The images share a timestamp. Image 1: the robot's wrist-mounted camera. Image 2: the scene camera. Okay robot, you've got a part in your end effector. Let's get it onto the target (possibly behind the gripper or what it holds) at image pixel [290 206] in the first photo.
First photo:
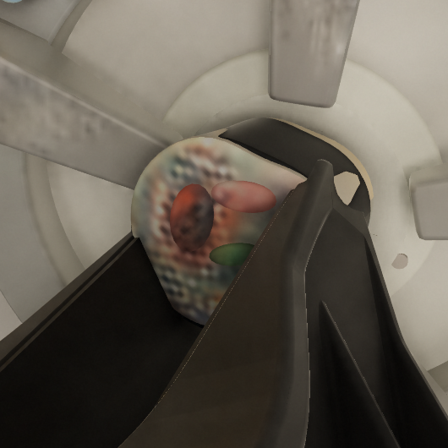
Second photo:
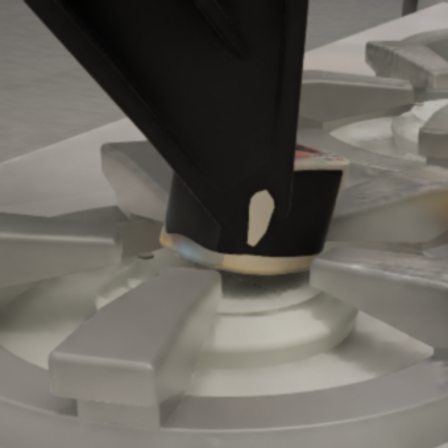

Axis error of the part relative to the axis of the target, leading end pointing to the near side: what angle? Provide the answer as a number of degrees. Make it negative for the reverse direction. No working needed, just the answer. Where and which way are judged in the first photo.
-0.7
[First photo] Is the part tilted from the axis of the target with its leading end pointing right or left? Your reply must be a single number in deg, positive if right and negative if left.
9.9
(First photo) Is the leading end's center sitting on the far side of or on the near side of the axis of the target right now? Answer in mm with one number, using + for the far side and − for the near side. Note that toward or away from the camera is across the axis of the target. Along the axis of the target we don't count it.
-2.1
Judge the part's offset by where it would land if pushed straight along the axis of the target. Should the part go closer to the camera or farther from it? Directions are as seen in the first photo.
Farther
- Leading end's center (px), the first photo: (287, 206)
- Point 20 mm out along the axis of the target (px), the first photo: (274, 260)
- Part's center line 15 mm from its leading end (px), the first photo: (260, 240)
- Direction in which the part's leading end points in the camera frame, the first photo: [0.27, -0.34, 0.90]
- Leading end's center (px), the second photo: (238, 256)
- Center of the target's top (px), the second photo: (229, 272)
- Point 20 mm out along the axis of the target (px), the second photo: (228, 180)
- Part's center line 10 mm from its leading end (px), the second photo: (243, 209)
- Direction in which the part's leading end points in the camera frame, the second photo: [-0.16, 0.93, 0.33]
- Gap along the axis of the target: 4.0 mm
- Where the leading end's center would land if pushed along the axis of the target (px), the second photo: (238, 274)
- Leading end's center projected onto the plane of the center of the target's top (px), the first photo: (290, 196)
